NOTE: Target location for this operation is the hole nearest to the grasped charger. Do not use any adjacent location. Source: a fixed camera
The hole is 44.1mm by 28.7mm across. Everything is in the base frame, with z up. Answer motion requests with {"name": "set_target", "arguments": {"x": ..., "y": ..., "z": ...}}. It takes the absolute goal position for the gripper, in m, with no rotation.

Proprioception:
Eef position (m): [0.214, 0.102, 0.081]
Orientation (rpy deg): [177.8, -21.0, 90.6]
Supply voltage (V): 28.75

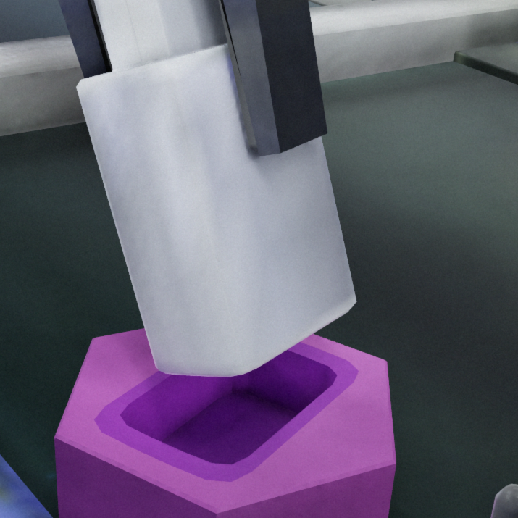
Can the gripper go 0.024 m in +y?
{"name": "set_target", "arguments": {"x": 0.214, "y": 0.126, "z": 0.081}}

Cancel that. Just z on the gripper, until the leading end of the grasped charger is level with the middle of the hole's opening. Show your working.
Now at [0.214, 0.102, 0.081]
Move by [0.000, 0.000, -0.016]
x: 0.214 + 0.000 = 0.214
y: 0.102 + 0.000 = 0.102
z: 0.081 - 0.016 = 0.065
Final answer: {"name": "set_target", "arguments": {"x": 0.214, "y": 0.102, "z": 0.065}}
